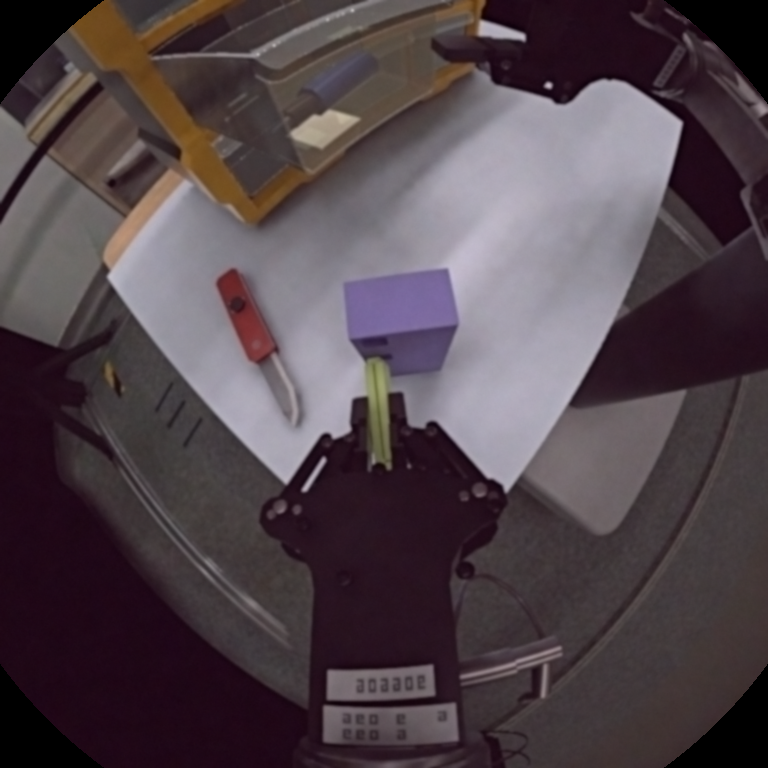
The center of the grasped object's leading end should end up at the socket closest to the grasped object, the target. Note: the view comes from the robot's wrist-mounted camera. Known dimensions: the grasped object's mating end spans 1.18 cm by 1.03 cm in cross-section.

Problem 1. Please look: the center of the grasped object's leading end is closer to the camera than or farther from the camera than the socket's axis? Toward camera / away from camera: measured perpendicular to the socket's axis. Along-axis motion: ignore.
Closer
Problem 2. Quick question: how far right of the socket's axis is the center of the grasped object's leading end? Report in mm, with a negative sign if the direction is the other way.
-3
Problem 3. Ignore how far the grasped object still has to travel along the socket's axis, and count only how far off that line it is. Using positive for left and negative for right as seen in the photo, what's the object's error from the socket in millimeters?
+3 mm
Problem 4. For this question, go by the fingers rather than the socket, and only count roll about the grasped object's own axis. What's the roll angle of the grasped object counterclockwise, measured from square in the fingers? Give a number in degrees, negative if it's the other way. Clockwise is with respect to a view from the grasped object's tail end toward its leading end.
12.5
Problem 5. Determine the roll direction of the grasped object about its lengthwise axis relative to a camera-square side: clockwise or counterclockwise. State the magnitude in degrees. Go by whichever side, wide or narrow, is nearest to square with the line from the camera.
17.5° counterclockwise
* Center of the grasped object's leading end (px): (375, 359)
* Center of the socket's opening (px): (381, 357)
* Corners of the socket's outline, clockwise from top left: (368, 356), (391, 353), (393, 359), (372, 362)
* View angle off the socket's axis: 76.2°
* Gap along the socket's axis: 3 mm
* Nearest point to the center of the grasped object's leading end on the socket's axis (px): (381, 362)
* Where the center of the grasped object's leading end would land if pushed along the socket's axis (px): (375, 354)
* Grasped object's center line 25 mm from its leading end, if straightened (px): (381, 406)
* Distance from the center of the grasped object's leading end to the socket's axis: 9 mm
